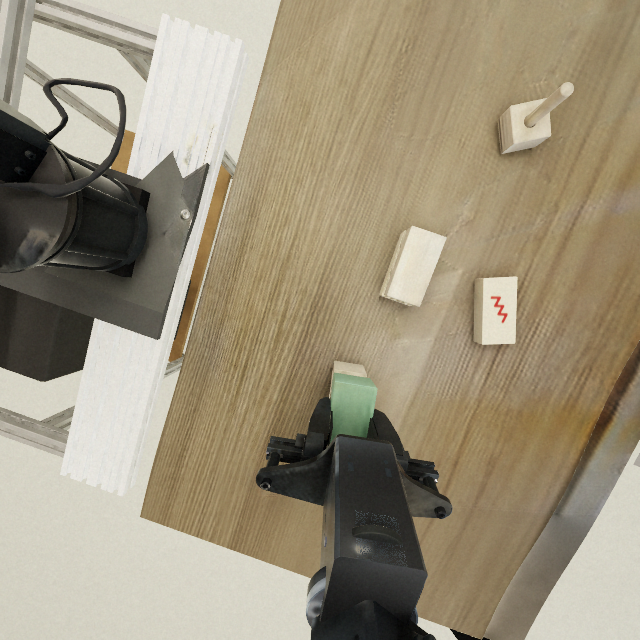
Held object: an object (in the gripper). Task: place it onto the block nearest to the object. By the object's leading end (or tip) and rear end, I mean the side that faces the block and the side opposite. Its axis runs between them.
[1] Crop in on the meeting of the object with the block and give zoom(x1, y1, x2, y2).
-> zoom(270, 340, 410, 480)
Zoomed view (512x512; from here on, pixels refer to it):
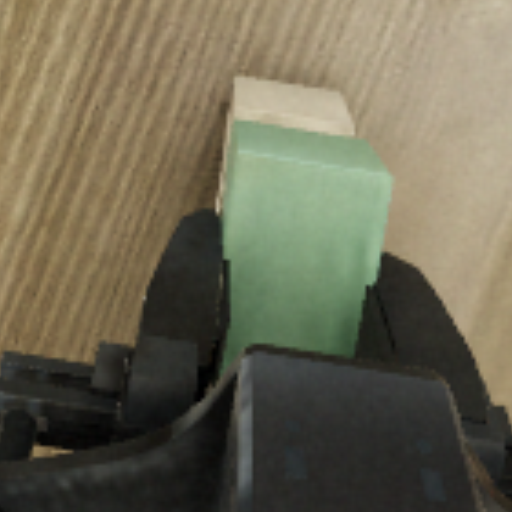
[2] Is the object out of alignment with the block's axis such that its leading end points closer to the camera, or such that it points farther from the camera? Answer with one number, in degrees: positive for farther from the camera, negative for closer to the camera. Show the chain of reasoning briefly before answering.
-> Leading end at (278, 261)
20 mm back along its center line: (286, 300)
If it were straight, that would be at (283, 308)
The difference has a component of 7.5 px closer to the camera
At about 4.68 px/mm, that's 7.5 / 4.68 = 1.6 mm
Its rear end leans asin(1.6 / 20) = 5° that way, so its leading end points farther from the camera
Answer: 5
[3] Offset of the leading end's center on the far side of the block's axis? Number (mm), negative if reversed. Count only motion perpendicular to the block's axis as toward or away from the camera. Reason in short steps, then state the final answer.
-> Leading end at (278, 261), block at (274, 235)
Gap along the axis ≈ 21.8 mm
Pushed straight on, it lands at (274, 219)
Its miss has a component of 16.5 px closer to the camera
Scale that way ≈ 3.88 px/mm
Offset = 16.5 / 3.88 = 4.3 mm
Answer: -4.3
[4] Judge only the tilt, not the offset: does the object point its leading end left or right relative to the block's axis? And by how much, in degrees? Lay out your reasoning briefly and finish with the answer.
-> Leading end at (278, 261)
20 mm back along its center line: (286, 300)
If it were straight, that would be at (283, 308)
The difference has a component of 3.5 px right
At about 4.97 px/mm, that's 3.5 / 4.97 = 0.7 mm
Its rear end leans asin(0.7 / 20) = 2° that way, so its leading end points left
Answer: left, 2°
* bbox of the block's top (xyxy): [196, 105, 356, 362]
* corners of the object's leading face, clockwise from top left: (232, 116), (368, 138), (324, 404), (189, 382)
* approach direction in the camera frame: [0.05, -0.12, 0.99]
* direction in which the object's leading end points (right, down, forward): [0.03, -0.04, 1.00]
